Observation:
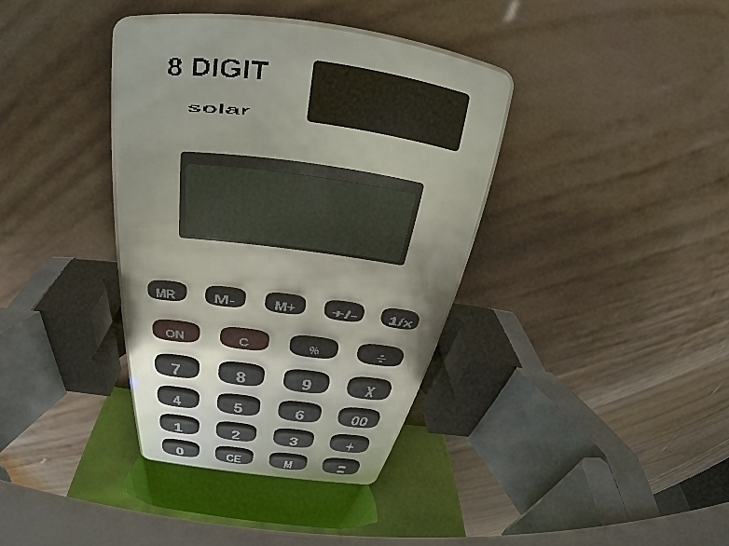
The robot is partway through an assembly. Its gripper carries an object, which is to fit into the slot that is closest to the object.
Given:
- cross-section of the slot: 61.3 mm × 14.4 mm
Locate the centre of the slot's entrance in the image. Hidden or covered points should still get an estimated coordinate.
[252, 493]
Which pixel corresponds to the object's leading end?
[256, 466]
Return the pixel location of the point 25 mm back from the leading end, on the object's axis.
[271, 387]
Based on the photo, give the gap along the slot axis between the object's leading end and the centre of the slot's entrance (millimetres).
5
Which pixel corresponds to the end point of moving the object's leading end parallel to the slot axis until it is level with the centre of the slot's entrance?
[254, 478]
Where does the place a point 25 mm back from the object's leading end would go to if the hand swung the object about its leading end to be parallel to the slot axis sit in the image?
[270, 395]
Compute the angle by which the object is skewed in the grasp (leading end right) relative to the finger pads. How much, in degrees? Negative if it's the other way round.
-1
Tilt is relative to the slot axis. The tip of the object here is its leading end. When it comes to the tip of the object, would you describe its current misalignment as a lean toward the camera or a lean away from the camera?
Toward
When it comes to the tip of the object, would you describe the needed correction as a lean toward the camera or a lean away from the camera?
Away
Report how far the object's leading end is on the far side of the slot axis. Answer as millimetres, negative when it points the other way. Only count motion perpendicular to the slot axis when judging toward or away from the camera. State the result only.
4
